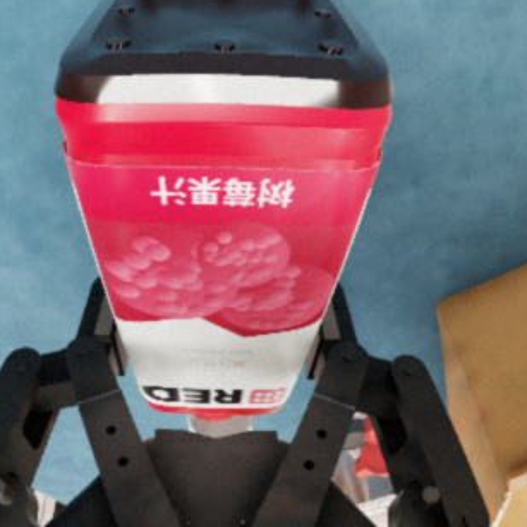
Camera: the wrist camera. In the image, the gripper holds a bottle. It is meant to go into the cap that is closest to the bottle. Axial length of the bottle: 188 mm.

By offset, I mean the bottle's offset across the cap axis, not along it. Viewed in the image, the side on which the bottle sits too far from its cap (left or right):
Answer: Left
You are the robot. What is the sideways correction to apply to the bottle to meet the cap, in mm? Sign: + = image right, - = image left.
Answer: +4 mm
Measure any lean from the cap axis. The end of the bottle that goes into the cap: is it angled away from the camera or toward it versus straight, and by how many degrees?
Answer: Away from the camera, 11°
